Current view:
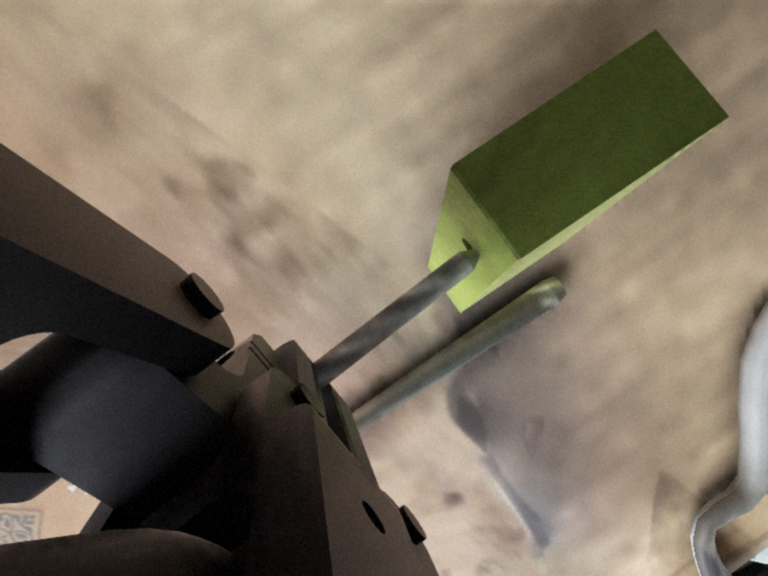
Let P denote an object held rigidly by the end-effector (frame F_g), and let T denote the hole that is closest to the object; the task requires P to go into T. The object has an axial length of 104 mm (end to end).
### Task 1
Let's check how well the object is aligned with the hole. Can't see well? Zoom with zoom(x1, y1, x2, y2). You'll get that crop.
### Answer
zoom(330, 180, 510, 360)
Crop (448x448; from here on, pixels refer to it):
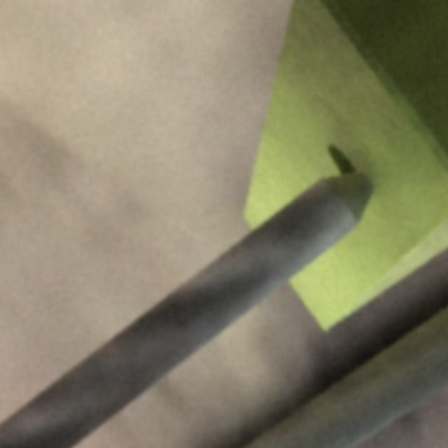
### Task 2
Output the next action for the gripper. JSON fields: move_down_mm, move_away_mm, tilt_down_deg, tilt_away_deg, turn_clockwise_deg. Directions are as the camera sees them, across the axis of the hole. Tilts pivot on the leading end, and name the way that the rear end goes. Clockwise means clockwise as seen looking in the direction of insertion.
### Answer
{"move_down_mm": -1.6, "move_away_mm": 5.9, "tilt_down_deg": -3, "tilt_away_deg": 1, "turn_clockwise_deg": 0}
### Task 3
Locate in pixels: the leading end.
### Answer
[367, 181]
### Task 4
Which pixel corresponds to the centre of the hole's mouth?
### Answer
[347, 171]
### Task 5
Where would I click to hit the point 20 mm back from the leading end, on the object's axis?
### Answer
[176, 328]
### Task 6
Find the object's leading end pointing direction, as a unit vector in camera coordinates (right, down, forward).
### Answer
[0.79, -0.61, 0.06]
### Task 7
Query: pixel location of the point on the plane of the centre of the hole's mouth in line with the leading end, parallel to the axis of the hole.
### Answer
[371, 178]
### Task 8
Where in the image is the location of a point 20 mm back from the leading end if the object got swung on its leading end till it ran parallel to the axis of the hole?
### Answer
[167, 316]
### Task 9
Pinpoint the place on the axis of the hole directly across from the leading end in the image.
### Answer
[343, 174]
